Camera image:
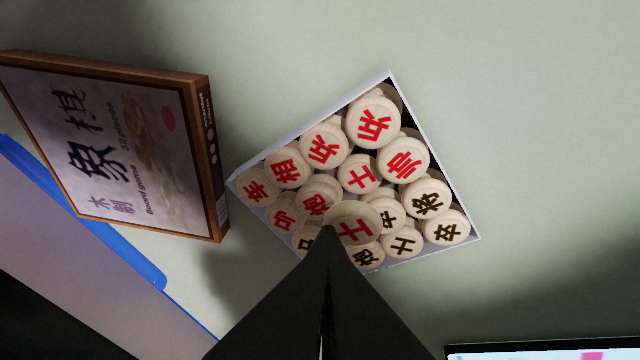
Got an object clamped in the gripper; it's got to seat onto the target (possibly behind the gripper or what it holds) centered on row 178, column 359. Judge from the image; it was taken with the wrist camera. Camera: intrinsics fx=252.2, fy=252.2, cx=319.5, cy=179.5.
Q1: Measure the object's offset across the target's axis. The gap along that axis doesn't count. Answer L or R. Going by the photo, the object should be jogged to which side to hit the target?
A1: R
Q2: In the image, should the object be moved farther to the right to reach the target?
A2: Yes
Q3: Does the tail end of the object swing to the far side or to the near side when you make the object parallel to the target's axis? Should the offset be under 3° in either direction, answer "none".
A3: Near side
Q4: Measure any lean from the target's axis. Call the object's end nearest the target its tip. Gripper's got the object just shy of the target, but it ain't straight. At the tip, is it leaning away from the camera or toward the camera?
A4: Toward
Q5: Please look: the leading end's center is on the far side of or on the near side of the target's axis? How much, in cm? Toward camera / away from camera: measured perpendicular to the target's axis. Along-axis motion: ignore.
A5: 0.09 cm to the near side
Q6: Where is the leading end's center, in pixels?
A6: [353, 217]
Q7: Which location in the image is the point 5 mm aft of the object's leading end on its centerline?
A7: [352, 225]
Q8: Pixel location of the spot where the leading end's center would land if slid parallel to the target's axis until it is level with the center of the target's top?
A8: [355, 176]
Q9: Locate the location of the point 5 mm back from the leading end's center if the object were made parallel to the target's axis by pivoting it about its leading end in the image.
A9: [352, 224]
